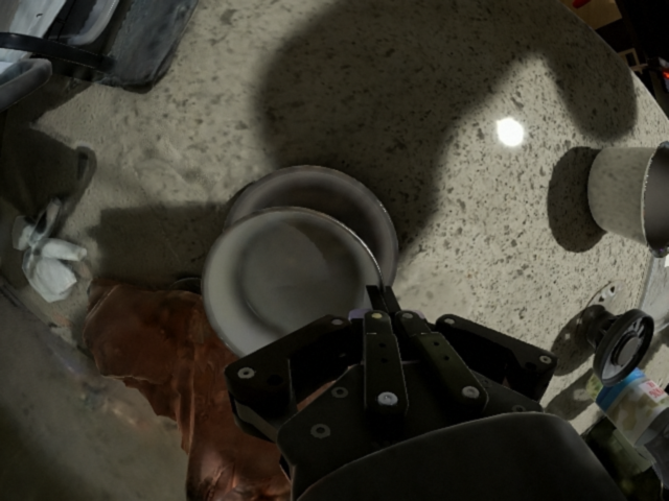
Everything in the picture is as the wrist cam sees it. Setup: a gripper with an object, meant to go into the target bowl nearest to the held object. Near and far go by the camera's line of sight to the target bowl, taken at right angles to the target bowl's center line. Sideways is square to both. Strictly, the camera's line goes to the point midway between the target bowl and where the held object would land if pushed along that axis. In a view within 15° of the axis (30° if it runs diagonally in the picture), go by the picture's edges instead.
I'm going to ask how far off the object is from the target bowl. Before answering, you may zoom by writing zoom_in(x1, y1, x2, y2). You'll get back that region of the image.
zoom_in(160, 130, 470, 440)
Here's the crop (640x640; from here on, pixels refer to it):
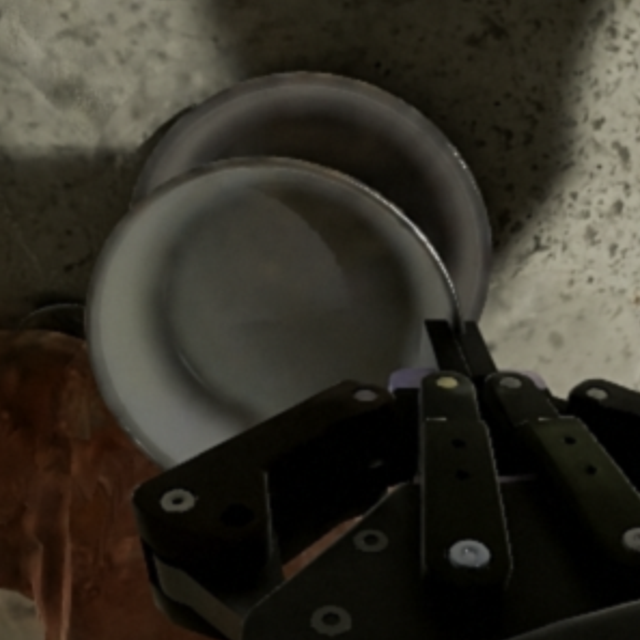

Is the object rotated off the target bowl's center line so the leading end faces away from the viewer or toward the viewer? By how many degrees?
Away, 2 degrees

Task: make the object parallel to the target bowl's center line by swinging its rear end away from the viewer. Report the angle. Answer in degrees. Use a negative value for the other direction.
+2

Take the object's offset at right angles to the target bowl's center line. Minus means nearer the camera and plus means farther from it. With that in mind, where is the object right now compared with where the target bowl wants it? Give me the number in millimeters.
+12.7 mm

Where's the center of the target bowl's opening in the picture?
(301, 266)

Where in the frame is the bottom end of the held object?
(287, 307)

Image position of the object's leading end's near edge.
(337, 185)

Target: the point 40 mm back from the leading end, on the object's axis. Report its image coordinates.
(267, 355)

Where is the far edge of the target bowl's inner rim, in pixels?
(245, 407)

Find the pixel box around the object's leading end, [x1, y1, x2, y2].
[162, 174, 420, 421]

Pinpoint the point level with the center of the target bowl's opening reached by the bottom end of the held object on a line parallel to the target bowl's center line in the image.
(291, 298)
